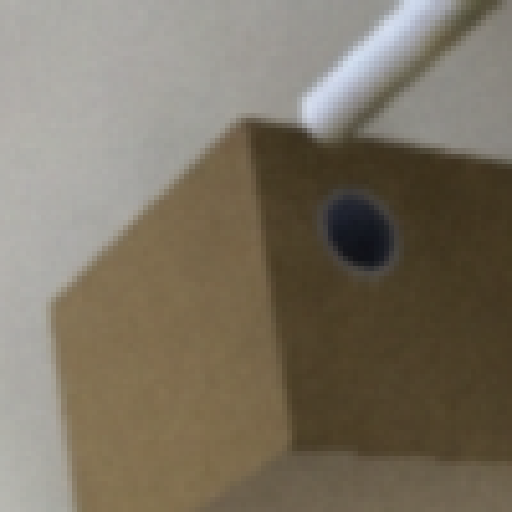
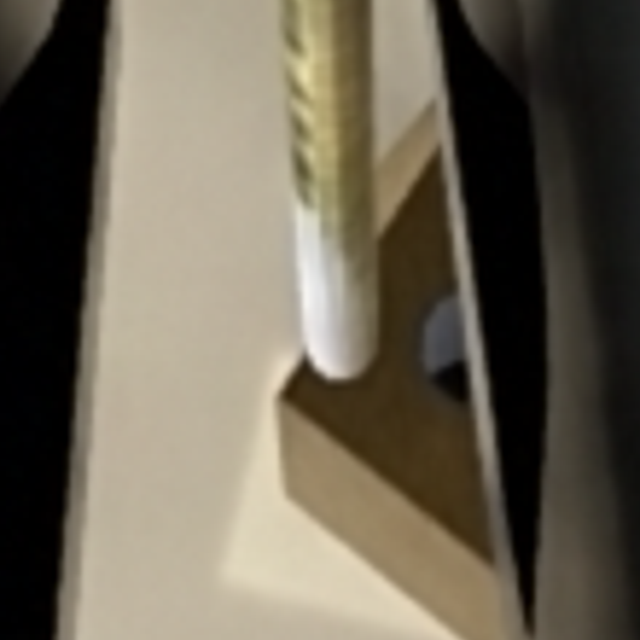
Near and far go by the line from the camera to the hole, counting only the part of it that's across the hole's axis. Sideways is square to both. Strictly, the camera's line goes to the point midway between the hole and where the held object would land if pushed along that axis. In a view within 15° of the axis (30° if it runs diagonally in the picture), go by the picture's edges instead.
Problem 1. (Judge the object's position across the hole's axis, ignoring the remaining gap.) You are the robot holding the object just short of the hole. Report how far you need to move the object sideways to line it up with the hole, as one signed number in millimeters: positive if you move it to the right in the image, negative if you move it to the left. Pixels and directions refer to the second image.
+8.1 mm
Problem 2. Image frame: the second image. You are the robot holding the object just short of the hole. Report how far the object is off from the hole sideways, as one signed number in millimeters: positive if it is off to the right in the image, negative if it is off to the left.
-8.1 mm
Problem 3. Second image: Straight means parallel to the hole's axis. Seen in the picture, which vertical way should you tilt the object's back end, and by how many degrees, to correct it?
Down, 5.3°
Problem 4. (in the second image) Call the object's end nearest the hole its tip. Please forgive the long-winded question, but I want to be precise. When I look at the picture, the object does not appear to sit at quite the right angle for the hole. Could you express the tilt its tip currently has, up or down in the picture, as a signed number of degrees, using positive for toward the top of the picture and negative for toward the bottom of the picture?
-5.3°
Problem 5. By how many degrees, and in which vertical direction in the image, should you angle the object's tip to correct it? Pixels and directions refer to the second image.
5.3° up
